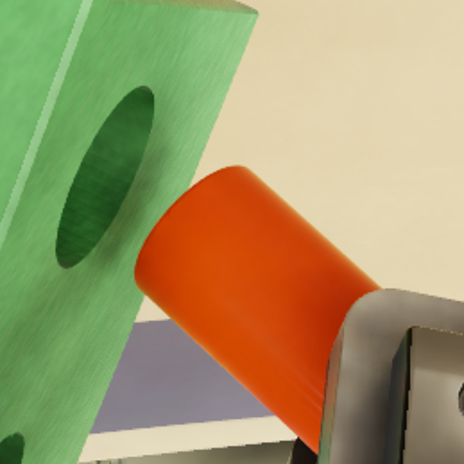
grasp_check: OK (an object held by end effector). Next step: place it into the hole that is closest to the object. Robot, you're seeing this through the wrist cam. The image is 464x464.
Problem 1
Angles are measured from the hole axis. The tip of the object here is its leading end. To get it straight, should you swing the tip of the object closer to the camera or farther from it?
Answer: closer
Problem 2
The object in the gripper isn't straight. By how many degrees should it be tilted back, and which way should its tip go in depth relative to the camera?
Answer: 12°, tip toward the camera
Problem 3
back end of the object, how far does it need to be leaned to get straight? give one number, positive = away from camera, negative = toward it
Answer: +12°
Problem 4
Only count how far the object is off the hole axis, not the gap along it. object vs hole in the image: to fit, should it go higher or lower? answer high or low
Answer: high
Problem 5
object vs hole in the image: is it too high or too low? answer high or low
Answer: low
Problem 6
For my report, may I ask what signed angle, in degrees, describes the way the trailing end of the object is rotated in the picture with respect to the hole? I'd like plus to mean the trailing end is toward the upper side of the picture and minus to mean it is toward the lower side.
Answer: -16°
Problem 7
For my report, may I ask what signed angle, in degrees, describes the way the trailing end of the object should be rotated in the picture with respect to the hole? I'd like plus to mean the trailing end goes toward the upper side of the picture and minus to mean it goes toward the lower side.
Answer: +16°
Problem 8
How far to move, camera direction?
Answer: 8 mm toward the camera.
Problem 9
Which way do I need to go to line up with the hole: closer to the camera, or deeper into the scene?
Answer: Closer to the camera.
